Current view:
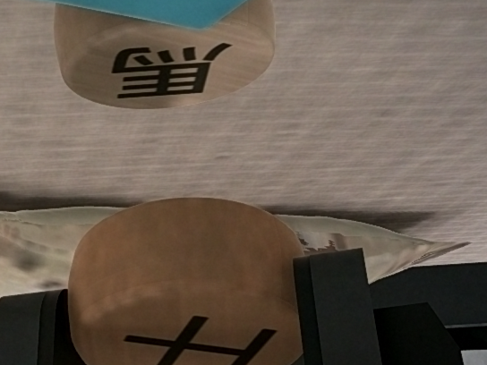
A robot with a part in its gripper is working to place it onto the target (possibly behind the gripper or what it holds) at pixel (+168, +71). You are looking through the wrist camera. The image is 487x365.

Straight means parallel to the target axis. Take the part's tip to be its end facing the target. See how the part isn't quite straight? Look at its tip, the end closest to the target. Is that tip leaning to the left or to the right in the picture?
Right
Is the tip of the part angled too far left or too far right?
Too far right
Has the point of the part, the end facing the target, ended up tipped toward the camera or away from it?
Away from it
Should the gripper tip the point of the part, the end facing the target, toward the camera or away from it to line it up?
Toward the camera
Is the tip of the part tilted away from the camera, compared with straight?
Yes
